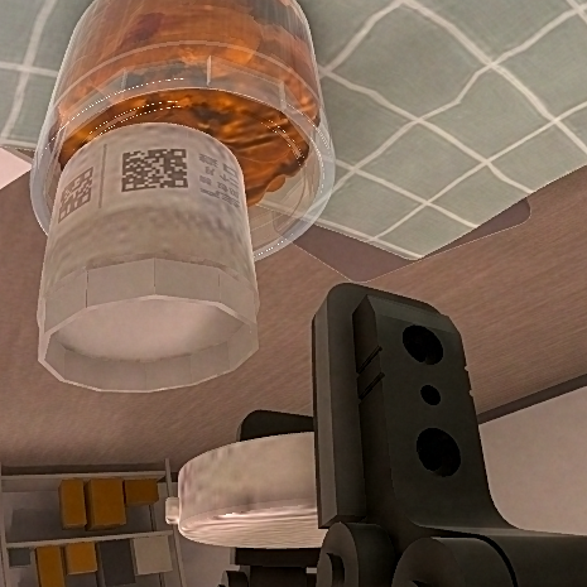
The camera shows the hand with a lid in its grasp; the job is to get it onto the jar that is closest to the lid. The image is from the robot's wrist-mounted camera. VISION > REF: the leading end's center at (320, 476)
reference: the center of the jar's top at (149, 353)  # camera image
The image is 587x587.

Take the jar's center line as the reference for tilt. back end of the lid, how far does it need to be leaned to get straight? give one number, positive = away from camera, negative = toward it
+4.4°

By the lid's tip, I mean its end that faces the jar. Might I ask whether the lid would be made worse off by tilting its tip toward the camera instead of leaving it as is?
No

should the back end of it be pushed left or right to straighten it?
right

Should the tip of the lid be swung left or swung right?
It should be swung left.

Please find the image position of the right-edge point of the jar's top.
(261, 339)

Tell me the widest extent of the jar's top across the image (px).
220 px

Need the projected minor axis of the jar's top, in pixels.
95 px

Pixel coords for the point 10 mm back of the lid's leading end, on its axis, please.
(324, 527)

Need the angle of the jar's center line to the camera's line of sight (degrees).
65.9°

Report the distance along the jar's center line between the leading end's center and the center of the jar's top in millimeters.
32 mm

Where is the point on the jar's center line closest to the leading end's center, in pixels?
(161, 502)

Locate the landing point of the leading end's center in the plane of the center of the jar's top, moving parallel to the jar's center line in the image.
(297, 327)
